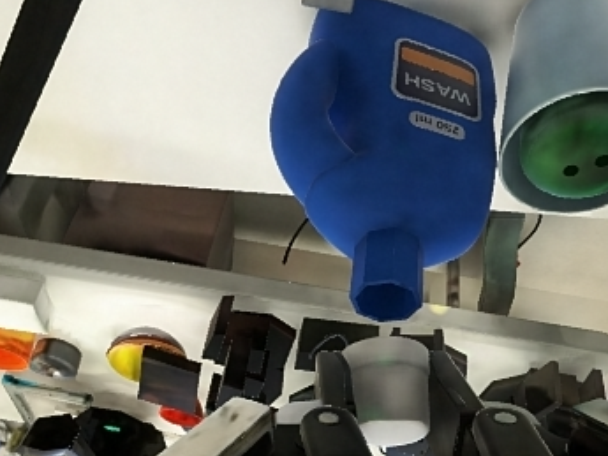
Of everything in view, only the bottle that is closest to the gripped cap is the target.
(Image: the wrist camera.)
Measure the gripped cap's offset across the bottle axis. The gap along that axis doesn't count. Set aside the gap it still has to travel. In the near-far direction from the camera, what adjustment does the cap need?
Move it nearer the camera.
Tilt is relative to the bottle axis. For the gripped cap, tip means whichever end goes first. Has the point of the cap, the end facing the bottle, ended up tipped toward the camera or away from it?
Toward the camera
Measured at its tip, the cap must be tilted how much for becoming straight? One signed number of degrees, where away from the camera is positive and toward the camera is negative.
+4°
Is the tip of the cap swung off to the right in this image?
No.
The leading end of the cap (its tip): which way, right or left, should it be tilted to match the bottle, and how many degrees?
Right, 7°
